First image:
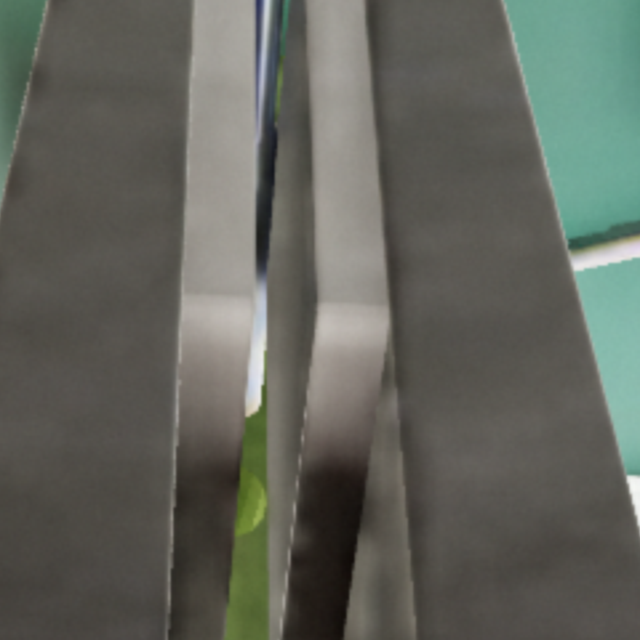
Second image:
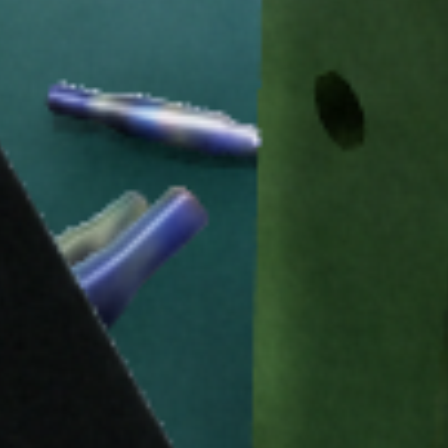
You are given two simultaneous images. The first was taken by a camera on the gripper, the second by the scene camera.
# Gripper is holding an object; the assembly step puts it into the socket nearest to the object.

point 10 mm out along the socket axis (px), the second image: (207, 164)
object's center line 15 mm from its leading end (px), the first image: (249, 218)
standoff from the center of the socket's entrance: 11.2 mm
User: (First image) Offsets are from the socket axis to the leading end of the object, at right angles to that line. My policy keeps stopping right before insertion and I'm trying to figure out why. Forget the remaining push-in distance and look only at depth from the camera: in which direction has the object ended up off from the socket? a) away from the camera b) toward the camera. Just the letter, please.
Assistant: a
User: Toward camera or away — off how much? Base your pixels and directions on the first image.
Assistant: 1.8 mm away from the camera.
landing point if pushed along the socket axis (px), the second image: (343, 139)
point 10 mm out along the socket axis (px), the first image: (241, 441)
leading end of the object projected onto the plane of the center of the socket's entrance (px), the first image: (220, 474)
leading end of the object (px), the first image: (236, 406)
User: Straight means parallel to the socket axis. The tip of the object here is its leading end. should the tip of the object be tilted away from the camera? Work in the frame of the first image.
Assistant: yes
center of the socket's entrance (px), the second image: (339, 110)
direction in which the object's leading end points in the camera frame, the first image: [-0.08, 0.85, 0.52]
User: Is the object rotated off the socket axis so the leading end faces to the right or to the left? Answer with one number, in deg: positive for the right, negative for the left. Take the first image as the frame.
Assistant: 7
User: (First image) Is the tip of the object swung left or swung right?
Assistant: It's swung right.
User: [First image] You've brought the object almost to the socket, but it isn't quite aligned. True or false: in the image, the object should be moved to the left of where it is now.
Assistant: False
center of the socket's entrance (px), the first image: (227, 500)
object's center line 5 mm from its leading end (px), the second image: (133, 258)
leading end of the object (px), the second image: (195, 201)
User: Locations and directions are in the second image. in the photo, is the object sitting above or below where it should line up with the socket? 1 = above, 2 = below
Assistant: 2
